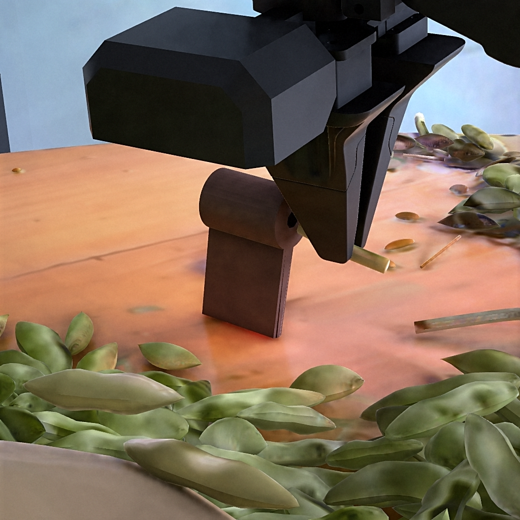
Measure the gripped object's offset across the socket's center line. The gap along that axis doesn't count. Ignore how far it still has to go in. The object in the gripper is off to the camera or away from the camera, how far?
Away from the camera, 3.6 mm.

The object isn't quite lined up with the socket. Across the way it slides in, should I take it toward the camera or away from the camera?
toward

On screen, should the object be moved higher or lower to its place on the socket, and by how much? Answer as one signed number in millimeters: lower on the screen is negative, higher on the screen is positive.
+1.7 mm

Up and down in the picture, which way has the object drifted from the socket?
Down

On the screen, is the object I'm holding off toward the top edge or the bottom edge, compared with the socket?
bottom

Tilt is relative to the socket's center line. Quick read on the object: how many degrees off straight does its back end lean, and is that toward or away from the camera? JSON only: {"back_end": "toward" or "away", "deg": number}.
{"back_end": "away", "deg": 9}

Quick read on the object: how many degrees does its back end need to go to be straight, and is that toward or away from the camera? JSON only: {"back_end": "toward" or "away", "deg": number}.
{"back_end": "toward", "deg": 9}

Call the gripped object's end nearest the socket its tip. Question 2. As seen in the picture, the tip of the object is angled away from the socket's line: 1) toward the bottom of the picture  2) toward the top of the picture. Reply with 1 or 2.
2
